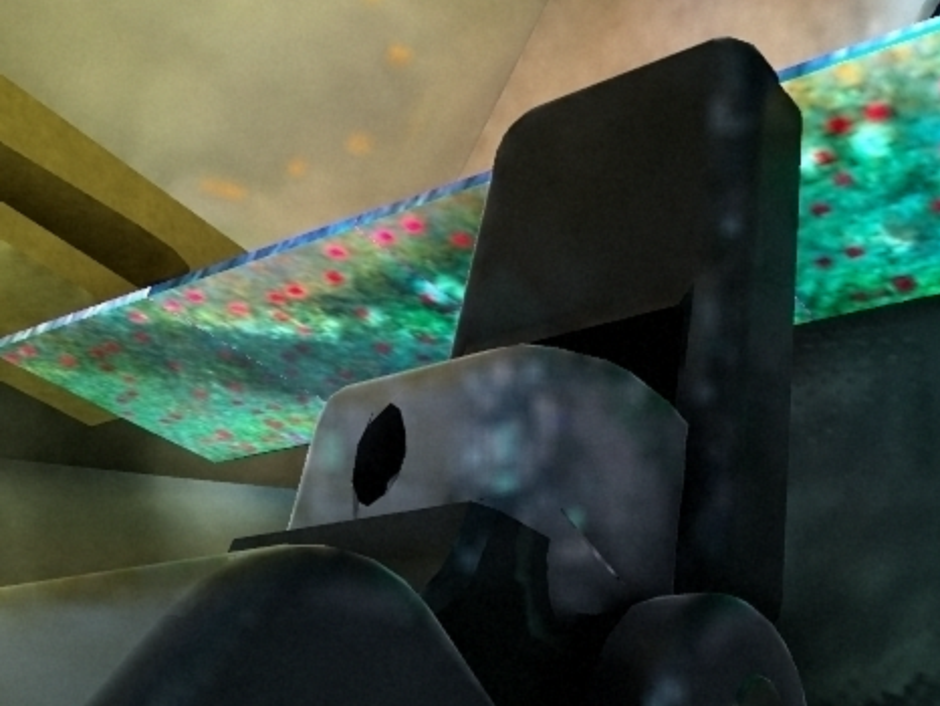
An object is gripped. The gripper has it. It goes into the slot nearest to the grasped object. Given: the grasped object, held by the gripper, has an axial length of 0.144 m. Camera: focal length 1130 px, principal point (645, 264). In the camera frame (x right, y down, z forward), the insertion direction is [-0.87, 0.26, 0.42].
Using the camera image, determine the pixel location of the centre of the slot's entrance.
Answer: (63, 207)
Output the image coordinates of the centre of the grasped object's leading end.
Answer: (126, 401)
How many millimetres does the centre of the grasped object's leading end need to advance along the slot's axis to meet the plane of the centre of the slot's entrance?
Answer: 1.6 mm
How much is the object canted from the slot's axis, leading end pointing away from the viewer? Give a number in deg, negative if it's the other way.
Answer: 6
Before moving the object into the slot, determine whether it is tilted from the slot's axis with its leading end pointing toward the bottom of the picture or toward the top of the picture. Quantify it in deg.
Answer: 1° up
